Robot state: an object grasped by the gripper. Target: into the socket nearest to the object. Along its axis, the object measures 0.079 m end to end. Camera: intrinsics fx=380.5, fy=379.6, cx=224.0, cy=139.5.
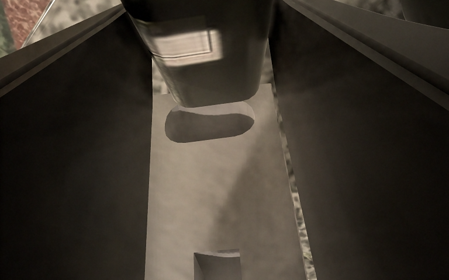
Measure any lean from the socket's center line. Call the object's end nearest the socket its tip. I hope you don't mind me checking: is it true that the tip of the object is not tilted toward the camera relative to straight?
Yes
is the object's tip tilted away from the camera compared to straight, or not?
yes
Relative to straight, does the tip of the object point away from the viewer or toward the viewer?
away
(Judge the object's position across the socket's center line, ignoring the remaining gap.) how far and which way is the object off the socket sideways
3 mm right
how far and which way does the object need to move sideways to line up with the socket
3 mm left
